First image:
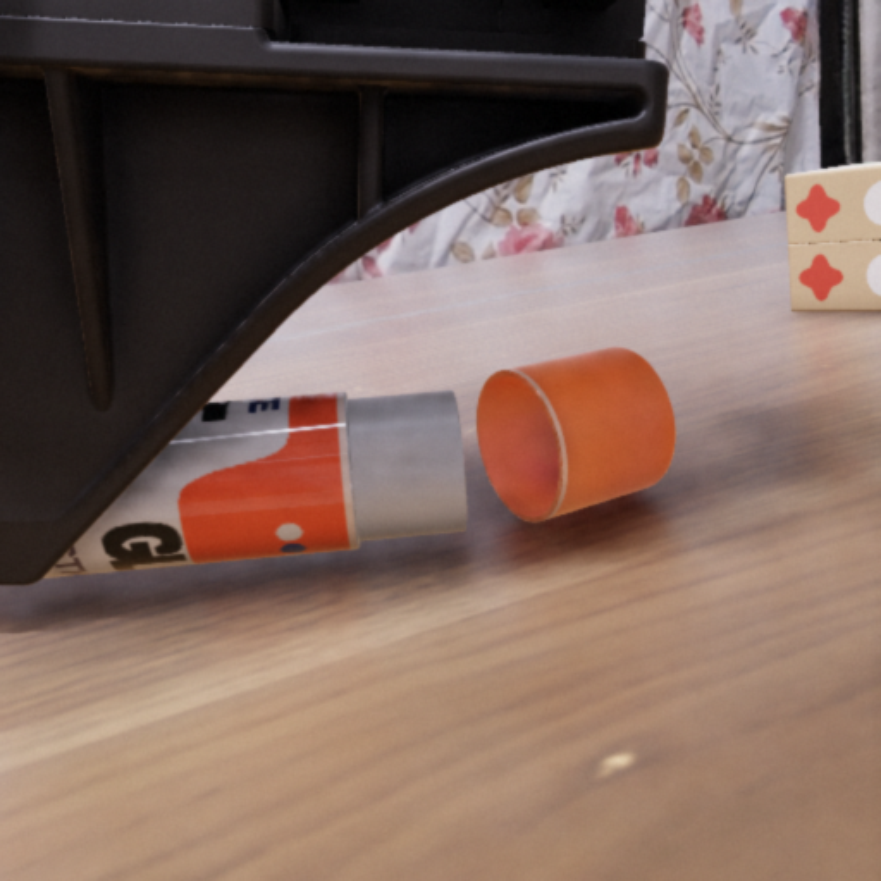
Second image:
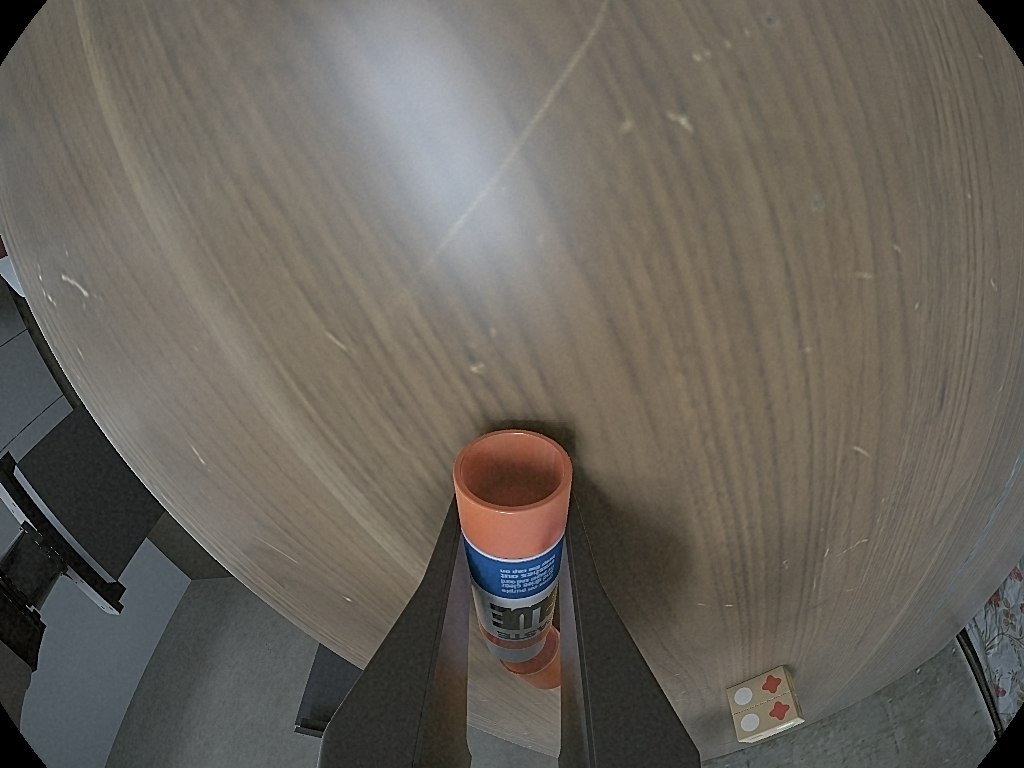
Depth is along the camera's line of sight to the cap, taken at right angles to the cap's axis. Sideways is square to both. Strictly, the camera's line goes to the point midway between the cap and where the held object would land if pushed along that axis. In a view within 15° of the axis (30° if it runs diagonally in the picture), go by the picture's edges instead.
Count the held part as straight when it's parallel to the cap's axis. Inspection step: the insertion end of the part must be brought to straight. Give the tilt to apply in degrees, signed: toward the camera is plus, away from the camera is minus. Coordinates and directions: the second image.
19°
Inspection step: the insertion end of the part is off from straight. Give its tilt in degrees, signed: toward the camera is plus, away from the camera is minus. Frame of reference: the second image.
-19°
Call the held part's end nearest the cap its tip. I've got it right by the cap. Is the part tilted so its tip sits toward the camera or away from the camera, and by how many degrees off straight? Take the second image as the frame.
Tip away from the camera, 19°
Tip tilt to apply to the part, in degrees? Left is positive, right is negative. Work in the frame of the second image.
-16°
